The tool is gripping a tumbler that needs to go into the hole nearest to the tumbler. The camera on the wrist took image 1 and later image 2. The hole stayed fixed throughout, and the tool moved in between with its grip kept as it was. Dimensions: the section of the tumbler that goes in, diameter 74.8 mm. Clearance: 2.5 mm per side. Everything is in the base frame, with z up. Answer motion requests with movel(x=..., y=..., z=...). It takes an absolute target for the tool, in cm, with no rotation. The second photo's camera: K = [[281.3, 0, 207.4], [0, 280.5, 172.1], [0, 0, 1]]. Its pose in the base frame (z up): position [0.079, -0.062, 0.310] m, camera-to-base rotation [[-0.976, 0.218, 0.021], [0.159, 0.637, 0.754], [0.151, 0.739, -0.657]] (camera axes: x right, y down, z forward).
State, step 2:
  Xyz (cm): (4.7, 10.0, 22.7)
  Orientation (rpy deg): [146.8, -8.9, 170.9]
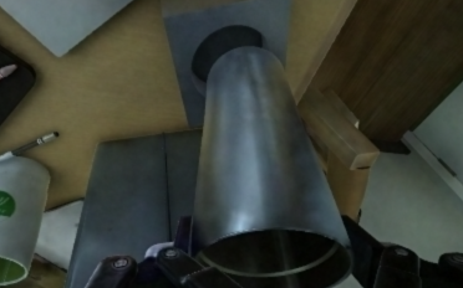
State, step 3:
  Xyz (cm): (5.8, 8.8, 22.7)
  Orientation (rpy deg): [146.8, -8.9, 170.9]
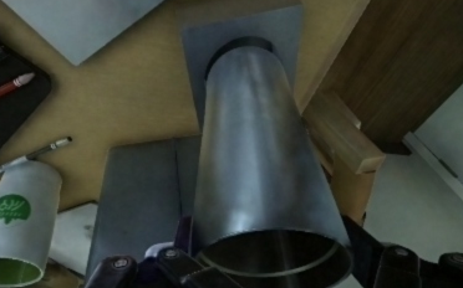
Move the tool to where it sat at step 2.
movel(x=4.7, y=10.0, z=22.7)
